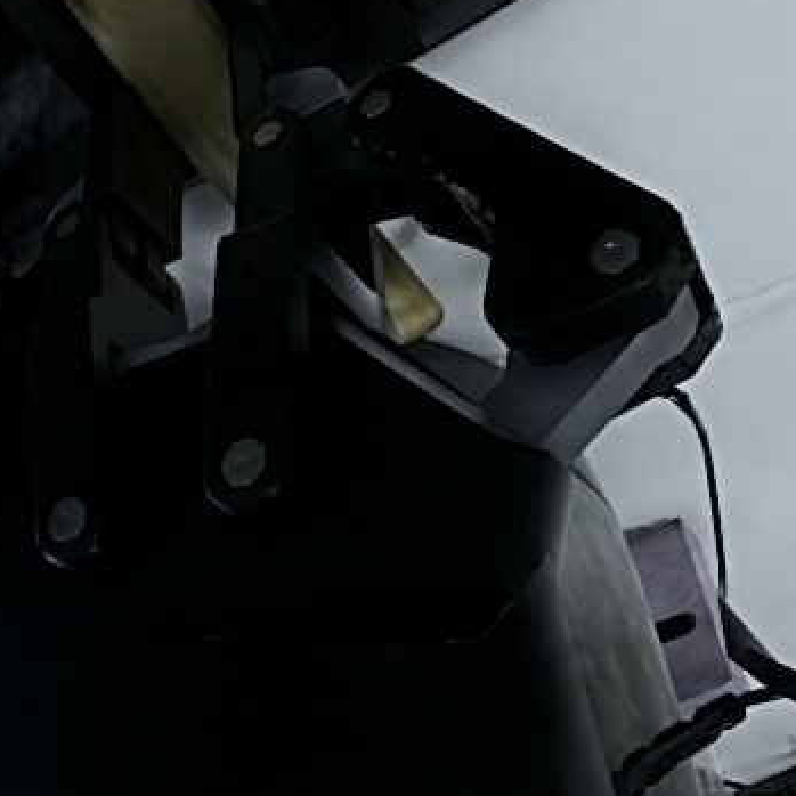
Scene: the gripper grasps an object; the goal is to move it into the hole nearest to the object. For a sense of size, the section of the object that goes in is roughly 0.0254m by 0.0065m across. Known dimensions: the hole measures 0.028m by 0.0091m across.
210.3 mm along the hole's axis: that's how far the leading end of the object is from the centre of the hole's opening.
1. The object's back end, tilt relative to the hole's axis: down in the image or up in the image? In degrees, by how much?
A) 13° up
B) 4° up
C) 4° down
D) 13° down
C

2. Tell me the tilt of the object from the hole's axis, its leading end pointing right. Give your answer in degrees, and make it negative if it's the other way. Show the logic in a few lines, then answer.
Leading end at (404, 333)
50 mm back along its center line: (309, 221)
If it were straight, that would be at (298, 214)
The difference has a component of 12.5 px right
At about 3.97 px/mm, that's 12.5 / 3.97 = 3.1 mm
Its back end leans asin(3.1 / 50) = 4° that way, so its leading end points left
=> -4

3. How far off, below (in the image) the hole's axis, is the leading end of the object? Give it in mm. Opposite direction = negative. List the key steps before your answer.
Leading end at (404, 333), hole at (657, 634)
Gap along the axis ≈ 210.3 mm
Pushed straight in, it lands at (653, 587)
Its miss has a component of 46.2 px up in the image
Scale that way ≈ 2.06 px/mm
Offset = 46.2 / 2.06 = 22.4 mm
=> -22.4

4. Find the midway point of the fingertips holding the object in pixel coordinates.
(198, 75)
